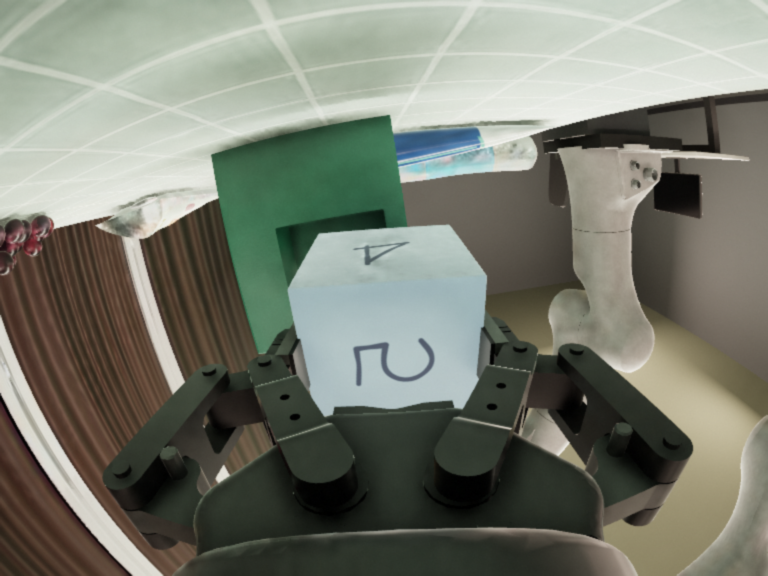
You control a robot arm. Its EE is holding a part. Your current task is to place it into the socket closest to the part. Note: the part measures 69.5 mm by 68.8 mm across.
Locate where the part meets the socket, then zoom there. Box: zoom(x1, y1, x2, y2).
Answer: zoom(200, 100, 530, 430)
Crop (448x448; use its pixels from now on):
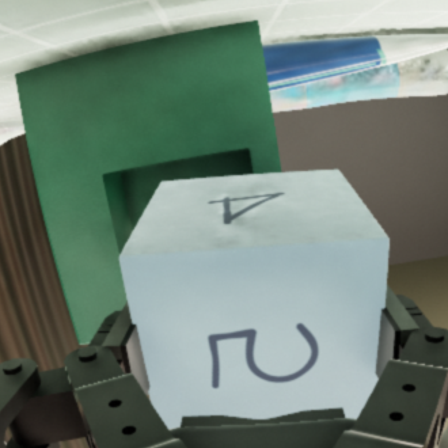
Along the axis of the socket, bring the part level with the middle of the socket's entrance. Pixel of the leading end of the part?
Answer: [253, 235]
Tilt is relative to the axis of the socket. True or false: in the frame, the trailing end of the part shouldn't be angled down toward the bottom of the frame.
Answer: True
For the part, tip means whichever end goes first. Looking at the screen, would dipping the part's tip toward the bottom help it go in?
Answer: Yes
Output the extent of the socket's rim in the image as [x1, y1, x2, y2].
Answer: [101, 147, 271, 309]
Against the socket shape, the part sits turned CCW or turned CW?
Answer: CW
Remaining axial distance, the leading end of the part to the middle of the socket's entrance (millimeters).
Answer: 32.7 mm
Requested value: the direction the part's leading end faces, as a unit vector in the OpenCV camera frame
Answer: [-0.01, -0.41, 0.91]
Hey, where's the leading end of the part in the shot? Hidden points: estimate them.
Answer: [255, 255]
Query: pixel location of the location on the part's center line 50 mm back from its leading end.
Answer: [259, 320]
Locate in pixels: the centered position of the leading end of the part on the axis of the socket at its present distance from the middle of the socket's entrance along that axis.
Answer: [178, 252]
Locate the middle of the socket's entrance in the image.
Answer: [187, 232]
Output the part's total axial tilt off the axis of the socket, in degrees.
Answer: 7.4°
